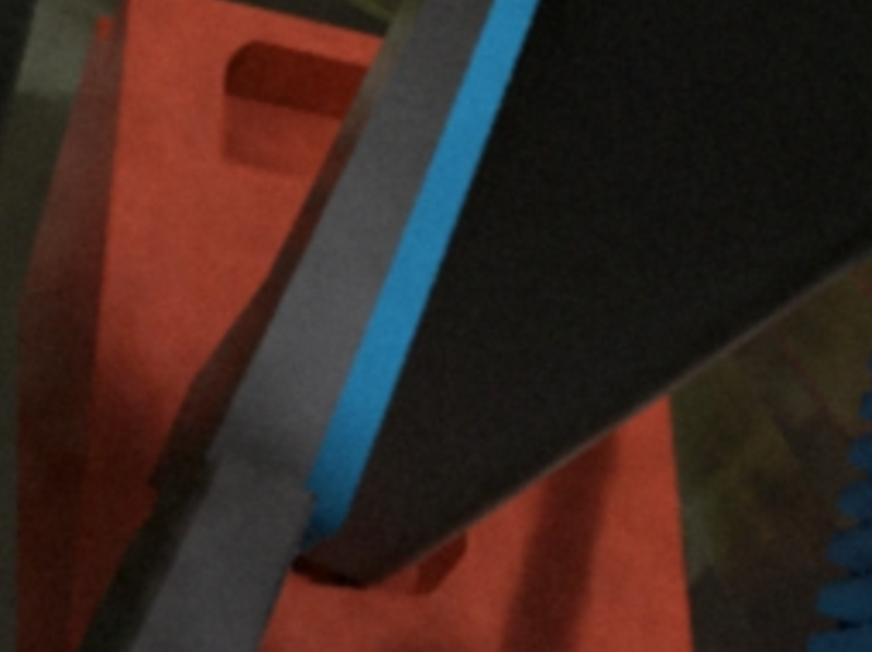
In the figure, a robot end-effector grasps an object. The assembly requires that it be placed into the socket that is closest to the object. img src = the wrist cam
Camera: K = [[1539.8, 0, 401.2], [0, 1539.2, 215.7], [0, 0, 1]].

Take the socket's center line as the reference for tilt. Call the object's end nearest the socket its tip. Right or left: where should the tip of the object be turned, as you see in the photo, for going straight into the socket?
left
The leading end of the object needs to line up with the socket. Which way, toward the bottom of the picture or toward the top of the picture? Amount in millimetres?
1.5 mm down
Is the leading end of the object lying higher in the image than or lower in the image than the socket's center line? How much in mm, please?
1.5 mm higher
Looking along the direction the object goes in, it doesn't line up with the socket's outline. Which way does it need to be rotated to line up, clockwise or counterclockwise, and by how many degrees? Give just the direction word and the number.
counterclockwise 18
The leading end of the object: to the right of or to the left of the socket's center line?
left
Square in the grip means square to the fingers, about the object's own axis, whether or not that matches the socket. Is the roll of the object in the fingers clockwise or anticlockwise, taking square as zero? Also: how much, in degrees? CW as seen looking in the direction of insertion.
0°
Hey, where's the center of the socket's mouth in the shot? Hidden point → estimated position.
(338, 503)
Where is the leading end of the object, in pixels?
(307, 472)
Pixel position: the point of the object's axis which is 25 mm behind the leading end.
(370, 412)
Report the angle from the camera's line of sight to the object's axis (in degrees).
26
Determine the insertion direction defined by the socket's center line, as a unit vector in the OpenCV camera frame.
[-0.39, 0.44, 0.81]
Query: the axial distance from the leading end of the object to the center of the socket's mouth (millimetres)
6.8
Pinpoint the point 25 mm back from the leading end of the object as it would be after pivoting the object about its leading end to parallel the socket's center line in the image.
(376, 412)
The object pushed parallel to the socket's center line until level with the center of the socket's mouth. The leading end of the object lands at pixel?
(291, 487)
